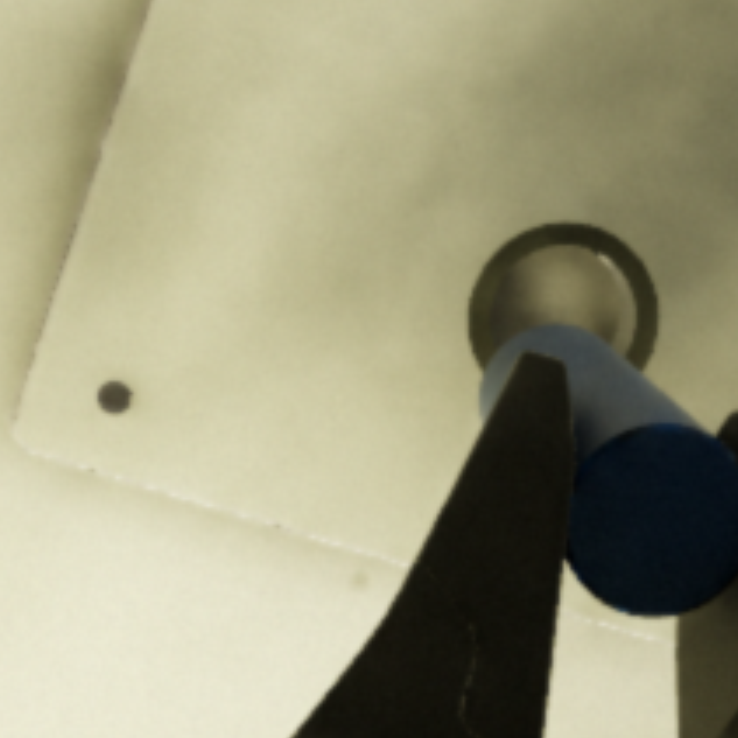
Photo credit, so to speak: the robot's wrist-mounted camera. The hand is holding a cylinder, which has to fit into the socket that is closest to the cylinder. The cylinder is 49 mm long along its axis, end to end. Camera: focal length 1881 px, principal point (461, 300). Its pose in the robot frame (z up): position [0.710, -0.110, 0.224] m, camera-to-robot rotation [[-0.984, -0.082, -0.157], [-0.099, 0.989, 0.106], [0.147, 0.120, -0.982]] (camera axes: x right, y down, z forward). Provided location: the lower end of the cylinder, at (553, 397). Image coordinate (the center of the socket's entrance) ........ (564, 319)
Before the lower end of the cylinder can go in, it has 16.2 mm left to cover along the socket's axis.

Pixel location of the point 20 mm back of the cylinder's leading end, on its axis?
(590, 440)

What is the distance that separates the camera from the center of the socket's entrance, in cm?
21.5 cm

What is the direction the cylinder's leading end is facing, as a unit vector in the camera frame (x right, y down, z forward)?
[-0.13, -0.15, 0.98]

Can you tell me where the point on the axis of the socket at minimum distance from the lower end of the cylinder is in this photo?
(594, 339)

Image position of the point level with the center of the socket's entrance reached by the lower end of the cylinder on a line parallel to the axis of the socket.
(525, 373)

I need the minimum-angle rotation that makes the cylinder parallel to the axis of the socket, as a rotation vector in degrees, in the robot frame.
[2, -1, 0]

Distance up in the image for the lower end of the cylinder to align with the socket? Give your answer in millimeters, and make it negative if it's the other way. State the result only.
+6

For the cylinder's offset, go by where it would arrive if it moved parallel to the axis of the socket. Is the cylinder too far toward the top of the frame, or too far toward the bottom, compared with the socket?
Too far toward the bottom

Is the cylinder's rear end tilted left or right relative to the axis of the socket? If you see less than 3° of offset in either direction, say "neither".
neither

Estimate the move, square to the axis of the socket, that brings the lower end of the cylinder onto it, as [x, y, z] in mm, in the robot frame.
[-3.8, -6.5, 0.0]

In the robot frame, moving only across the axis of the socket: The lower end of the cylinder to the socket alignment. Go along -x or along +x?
-x

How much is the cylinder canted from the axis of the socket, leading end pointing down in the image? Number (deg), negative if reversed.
-2

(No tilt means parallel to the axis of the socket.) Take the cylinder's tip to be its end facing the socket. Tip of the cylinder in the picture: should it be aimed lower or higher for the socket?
lower

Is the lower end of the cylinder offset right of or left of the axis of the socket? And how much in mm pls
4 mm left

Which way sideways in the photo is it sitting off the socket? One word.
left

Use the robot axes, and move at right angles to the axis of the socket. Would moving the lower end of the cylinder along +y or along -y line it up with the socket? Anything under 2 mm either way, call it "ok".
-y
